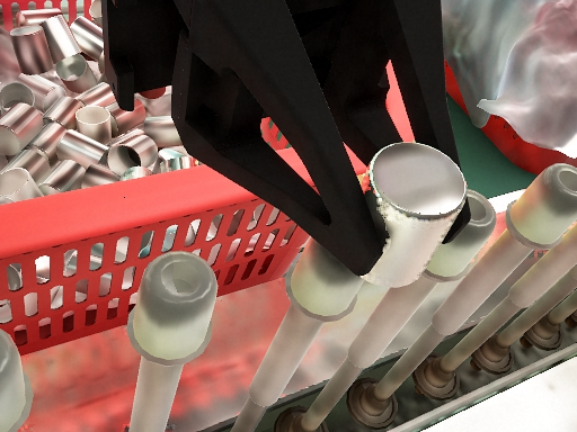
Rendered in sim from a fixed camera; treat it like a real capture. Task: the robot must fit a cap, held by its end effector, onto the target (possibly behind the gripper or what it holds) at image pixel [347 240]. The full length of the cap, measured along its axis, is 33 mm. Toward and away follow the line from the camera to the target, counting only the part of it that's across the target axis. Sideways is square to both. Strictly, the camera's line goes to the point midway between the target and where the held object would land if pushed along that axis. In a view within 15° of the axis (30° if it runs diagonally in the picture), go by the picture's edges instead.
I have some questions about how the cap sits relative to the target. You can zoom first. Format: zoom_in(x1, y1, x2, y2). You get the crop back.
zoom_in(240, 150, 460, 370)
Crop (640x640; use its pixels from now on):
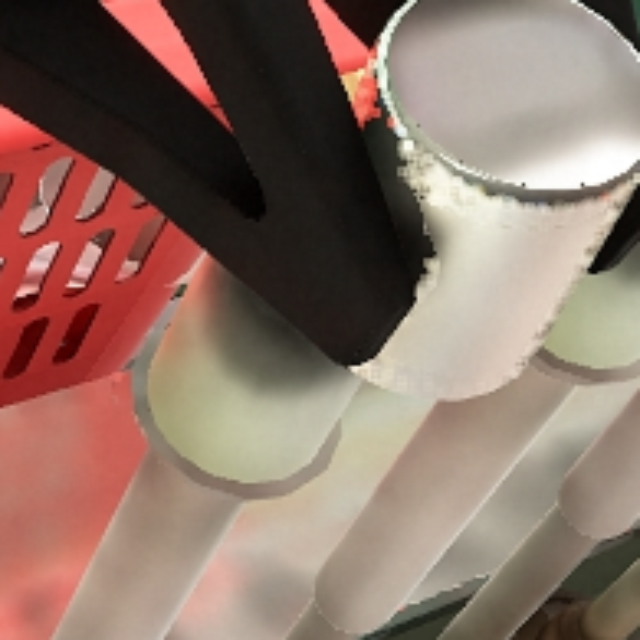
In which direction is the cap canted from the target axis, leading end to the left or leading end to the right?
Right
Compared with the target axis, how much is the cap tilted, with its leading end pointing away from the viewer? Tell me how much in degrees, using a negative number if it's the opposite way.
5.1
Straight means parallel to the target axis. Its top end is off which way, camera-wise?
Toward the camera.
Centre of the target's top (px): (313, 263)
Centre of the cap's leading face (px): (420, 288)
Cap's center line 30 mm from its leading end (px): (514, 95)
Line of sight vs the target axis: 42.3 deg
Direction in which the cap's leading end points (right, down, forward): [-0.15, 0.60, 0.79]
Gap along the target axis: 4.0 mm
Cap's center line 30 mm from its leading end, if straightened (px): (543, 87)
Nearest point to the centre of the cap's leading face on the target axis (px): (326, 239)
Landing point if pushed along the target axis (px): (406, 312)
